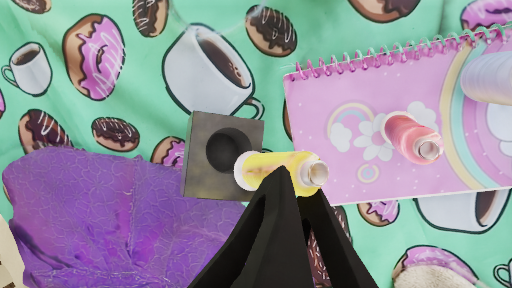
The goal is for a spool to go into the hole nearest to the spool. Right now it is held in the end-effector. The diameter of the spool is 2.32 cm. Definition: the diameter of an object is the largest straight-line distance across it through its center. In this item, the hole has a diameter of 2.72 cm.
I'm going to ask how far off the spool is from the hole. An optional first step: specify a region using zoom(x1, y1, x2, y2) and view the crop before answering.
zoom(140, 70, 350, 280)
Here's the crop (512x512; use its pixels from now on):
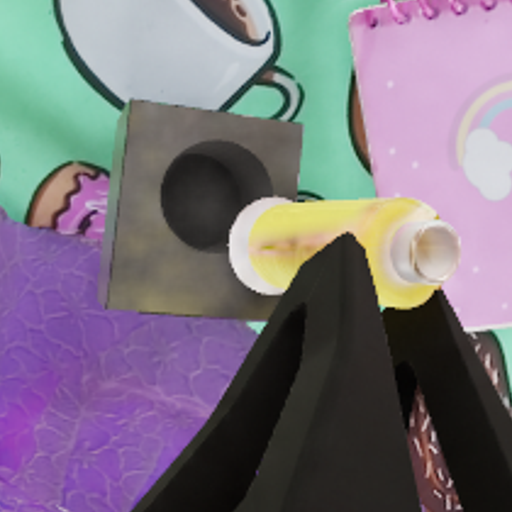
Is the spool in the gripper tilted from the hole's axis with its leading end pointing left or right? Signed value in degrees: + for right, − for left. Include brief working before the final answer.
Leading end at (272, 245)
50 mm back along its center line: (391, 251)
If it were straight, that would be at (348, 250)
The difference has a component of 45.0 px right
At about 5.23 px/mm, that's 45.0 / 5.23 = 8.6 mm
Its tail end leans asin(8.6 / 50) = 10° that way, so its leading end points left
Final answer: -10
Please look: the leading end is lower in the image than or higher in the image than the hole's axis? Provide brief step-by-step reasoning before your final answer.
Leading end at (272, 245), hole at (218, 196)
Gap along the axis ≈ 3.5 mm
Pushed straight in, it lands at (269, 245)
Its miss has a component of 48.5 px toward the bottom of the picture
Scale that way ≈ 4.19 px/mm
Offset = 48.5 / 4.19 = 11.6 mm
Final answer: Lower
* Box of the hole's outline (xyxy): [160, 139, 273, 253]
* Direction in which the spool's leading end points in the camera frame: [-0.44, 0.05, 0.90]
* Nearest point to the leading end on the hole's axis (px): (221, 195)
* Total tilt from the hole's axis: 10°
